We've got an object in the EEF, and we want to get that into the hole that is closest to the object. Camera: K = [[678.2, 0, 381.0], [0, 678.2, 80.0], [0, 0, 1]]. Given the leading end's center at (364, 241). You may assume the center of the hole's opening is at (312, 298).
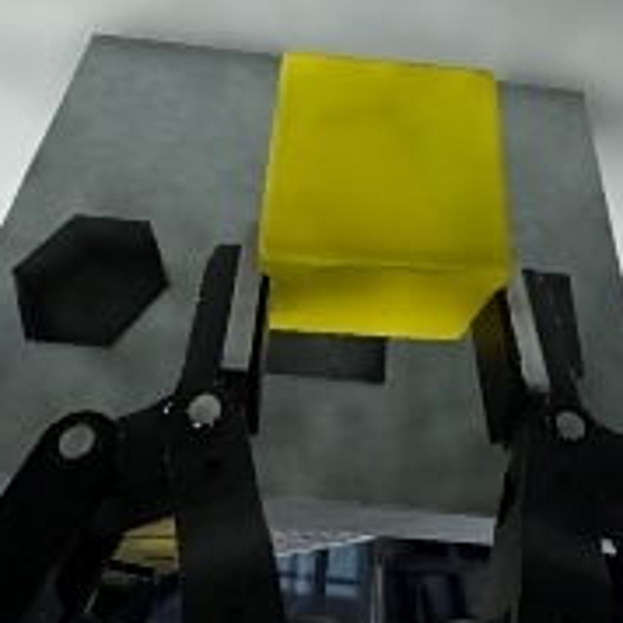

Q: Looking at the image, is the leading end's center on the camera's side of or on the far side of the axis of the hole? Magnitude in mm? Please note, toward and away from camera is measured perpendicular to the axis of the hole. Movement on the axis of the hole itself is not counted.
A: 6 mm to the camera's side
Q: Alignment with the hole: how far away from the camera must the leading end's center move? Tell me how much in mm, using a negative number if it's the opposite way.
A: 6
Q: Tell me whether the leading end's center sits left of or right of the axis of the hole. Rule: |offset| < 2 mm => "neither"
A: right
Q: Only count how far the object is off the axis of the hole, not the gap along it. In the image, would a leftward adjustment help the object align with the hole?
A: Yes
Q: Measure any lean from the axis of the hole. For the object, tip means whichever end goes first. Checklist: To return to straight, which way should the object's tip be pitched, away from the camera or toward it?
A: The tip should be pitched 7.1° toward the camera.
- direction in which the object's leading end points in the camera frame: [-0.12, 0.57, 0.81]
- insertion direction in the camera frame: [-0.12, 0.67, 0.73]
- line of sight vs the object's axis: 22.5 degrees
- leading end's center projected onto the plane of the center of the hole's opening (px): (347, 322)
